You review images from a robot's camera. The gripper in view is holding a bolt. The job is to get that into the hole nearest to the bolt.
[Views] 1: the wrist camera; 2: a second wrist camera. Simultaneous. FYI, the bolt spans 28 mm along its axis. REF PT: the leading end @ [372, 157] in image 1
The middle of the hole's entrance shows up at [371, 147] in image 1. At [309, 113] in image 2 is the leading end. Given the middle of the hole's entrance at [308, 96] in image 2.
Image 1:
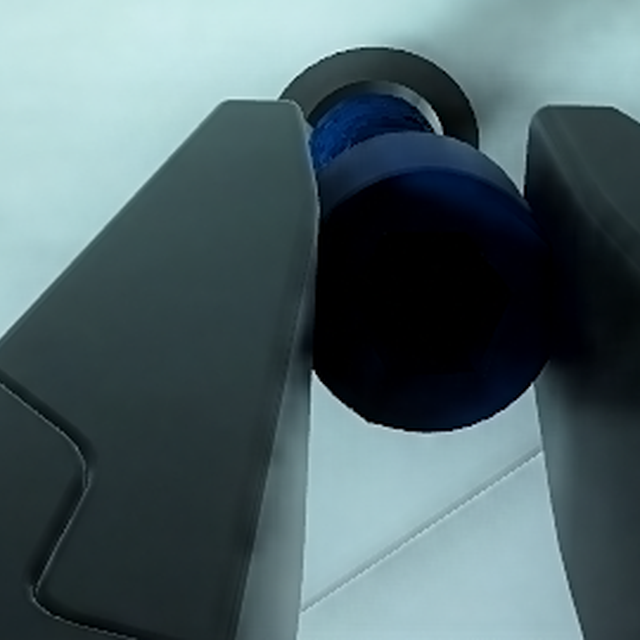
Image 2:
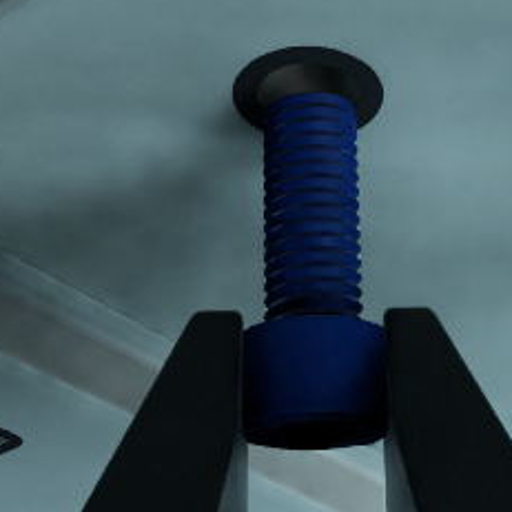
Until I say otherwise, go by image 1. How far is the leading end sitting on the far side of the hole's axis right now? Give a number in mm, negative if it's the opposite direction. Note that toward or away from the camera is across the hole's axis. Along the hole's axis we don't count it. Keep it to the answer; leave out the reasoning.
-0.2
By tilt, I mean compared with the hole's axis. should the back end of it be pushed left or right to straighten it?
left
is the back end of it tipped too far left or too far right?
right
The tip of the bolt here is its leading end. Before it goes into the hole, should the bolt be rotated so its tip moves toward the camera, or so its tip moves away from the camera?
It should be rotated so its tip moves toward the camera.
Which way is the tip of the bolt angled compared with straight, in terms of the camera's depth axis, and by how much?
Away from the camera, 12°
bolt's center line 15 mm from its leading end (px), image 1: [399, 225]
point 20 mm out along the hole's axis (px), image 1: [408, 318]
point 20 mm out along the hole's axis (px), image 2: [309, 291]
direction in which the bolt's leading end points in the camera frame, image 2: [-0.05, -0.94, 0.34]
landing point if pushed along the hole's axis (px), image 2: [309, 97]
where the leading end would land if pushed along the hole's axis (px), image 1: [369, 144]
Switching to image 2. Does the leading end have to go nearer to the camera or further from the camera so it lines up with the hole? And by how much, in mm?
nearer, 0.2 mm
